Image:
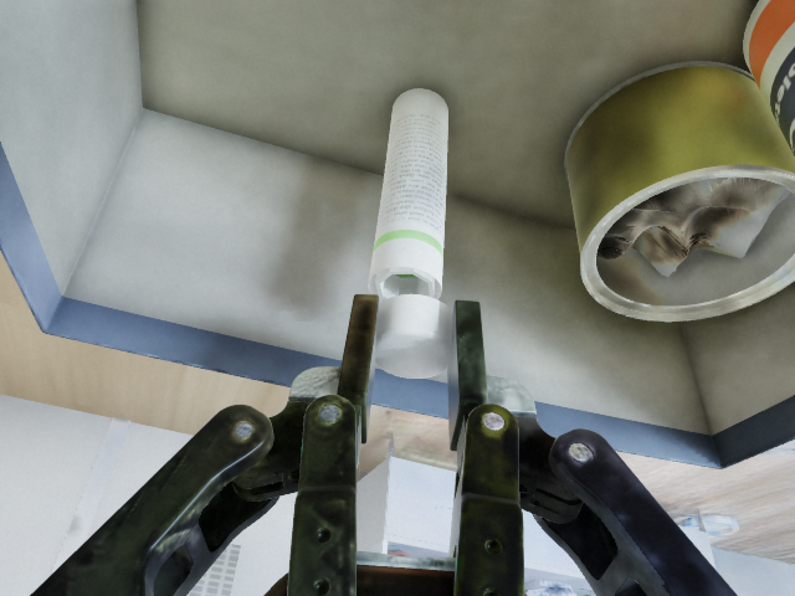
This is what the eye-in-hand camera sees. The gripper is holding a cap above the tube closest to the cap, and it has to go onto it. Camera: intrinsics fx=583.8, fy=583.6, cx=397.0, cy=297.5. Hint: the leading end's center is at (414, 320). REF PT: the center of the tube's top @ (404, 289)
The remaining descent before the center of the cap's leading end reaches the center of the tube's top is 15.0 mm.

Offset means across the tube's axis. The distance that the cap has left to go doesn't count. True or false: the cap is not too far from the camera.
True
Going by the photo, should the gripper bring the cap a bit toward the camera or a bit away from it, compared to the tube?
A bit away from the camera, 4.6 mm.
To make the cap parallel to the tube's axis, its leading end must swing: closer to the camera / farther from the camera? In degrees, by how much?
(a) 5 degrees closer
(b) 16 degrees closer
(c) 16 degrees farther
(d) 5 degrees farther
a
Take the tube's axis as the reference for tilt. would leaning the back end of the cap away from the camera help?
yes
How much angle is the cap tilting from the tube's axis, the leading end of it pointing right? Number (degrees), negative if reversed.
1
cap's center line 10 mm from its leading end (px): (412, 346)
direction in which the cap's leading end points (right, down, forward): [0.08, -0.74, 0.67]
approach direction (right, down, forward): [0.07, -0.80, 0.60]
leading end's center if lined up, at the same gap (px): (401, 327)
